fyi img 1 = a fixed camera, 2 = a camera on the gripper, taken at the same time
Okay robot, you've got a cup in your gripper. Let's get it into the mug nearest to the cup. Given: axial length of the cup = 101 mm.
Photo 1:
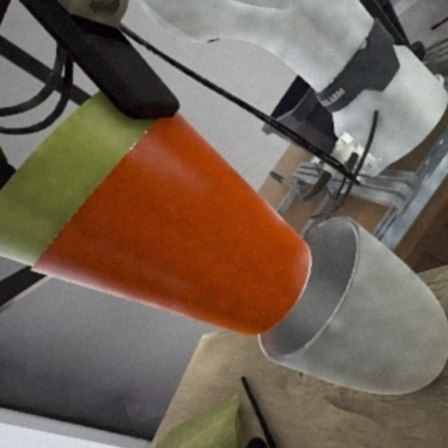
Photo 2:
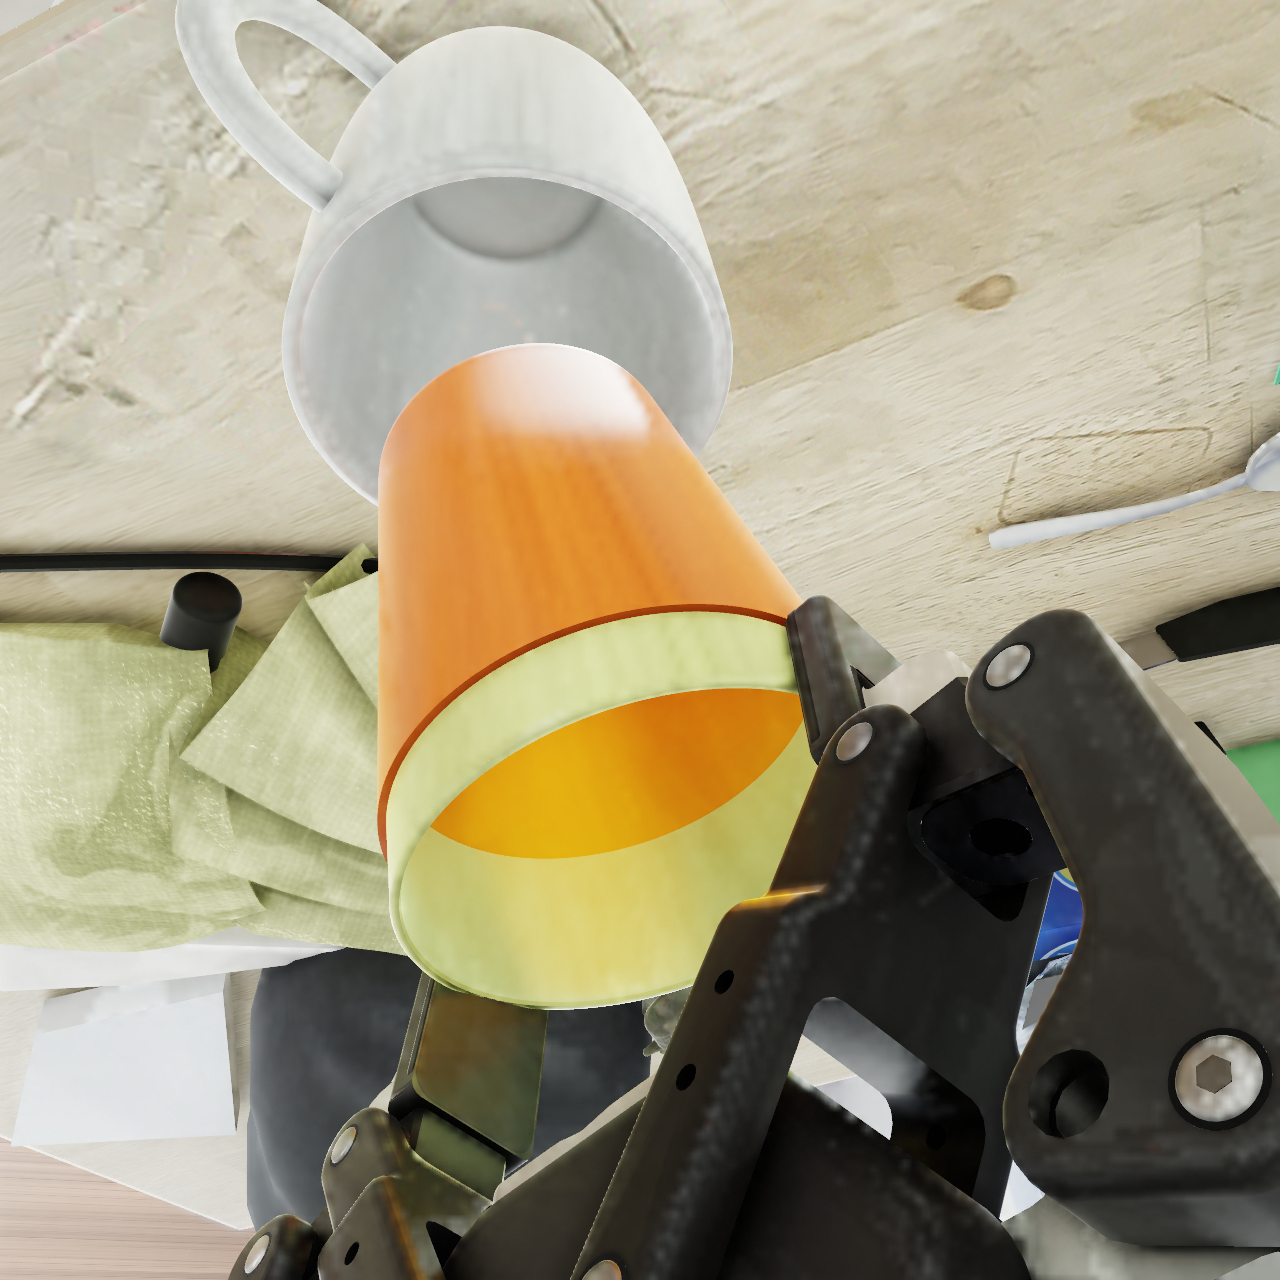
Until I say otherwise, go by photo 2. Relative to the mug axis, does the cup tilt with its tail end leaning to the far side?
no
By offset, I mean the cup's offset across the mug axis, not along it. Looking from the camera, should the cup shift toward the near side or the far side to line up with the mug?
Near side
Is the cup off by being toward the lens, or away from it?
Away from the lens, 10.0 mm.
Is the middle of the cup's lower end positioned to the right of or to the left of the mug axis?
right
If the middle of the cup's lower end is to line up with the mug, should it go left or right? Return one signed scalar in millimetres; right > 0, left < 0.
-1.9
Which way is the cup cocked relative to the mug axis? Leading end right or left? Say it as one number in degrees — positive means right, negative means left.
-10
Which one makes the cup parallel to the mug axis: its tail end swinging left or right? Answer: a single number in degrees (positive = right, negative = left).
-10
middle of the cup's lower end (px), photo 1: [273, 284]
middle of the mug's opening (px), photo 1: [303, 281]
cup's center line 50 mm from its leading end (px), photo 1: [193, 234]
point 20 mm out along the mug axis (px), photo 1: [276, 265]
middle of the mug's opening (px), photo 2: [512, 380]
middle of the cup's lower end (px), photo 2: [524, 468]
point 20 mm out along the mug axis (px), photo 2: [514, 439]
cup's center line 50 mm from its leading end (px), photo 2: [579, 631]
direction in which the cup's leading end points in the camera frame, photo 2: [-0.26, -0.68, 0.69]
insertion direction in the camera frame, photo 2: [-0.09, -0.73, 0.68]
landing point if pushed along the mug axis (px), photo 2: [522, 419]
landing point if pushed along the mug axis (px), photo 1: [296, 296]
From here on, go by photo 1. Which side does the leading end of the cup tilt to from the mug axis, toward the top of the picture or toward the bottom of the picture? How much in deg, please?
down, 3 degrees
